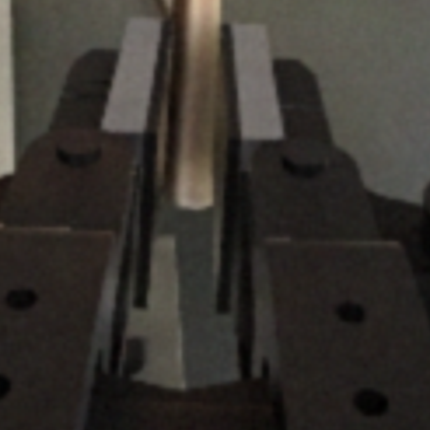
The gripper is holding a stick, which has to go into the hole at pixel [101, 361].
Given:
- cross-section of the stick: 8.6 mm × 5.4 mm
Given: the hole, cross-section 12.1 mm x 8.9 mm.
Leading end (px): [186, 201]
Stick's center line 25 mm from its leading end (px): [196, 37]
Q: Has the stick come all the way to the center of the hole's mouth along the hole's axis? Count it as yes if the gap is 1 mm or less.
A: No
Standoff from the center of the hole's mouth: 1.57 cm
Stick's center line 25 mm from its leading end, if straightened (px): [175, 37]
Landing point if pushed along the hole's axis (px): [193, 304]
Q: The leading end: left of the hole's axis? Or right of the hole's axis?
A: Right
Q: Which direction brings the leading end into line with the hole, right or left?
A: Left
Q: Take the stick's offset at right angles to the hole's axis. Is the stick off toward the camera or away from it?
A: away
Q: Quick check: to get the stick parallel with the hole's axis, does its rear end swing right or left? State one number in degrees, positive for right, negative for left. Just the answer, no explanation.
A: -7
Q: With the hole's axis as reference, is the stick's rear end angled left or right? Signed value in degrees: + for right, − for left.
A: 7
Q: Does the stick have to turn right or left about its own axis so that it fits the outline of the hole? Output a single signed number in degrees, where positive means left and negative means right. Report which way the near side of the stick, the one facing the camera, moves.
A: -1
